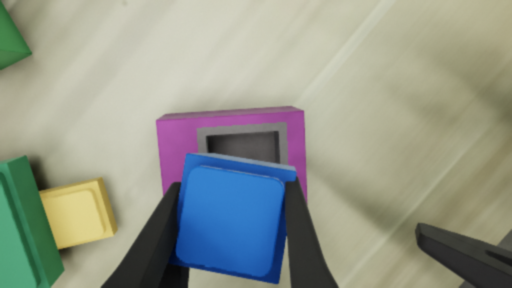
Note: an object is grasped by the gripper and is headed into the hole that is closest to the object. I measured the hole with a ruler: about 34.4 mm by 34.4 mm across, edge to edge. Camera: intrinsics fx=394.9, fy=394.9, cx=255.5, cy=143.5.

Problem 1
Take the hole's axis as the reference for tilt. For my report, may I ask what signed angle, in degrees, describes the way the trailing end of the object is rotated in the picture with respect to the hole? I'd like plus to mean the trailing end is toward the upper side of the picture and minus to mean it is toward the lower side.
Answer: +11°
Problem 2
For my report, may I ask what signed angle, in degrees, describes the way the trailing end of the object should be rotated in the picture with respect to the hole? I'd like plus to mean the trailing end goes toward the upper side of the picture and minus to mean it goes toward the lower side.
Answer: -11°
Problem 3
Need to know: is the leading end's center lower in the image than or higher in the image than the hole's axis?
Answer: Lower
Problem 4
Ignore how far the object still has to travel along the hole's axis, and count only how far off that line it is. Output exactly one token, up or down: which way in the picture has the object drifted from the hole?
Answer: down
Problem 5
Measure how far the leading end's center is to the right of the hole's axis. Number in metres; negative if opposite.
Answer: -0.0017
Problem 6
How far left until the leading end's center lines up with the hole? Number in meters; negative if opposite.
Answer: -0.0017
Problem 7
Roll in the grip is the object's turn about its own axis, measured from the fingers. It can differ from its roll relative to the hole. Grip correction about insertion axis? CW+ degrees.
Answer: -11°
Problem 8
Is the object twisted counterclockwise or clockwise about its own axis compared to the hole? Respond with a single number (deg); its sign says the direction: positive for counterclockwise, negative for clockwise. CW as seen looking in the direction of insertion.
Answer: -12
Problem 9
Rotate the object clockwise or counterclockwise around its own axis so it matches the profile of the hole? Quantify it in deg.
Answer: 12 deg counterclockwise
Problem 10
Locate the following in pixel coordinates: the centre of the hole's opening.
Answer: (244, 168)
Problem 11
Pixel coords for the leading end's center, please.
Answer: (246, 201)
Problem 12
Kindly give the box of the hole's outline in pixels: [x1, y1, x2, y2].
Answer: [205, 130, 281, 206]
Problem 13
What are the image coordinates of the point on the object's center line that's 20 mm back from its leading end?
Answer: (239, 208)
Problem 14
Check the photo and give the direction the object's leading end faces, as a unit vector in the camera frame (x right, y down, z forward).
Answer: [0.09, 0.02, 1.00]
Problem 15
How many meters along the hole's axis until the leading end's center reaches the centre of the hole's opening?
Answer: Can't tell exactly from nearly end-on: probably 0.0280 to 0.0480 m. A look from the side would settle it.
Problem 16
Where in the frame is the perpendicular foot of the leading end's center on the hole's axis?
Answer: (251, 193)
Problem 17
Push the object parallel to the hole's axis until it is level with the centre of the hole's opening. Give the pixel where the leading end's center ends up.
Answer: (241, 175)
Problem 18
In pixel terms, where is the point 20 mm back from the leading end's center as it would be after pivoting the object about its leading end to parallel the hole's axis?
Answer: (250, 220)
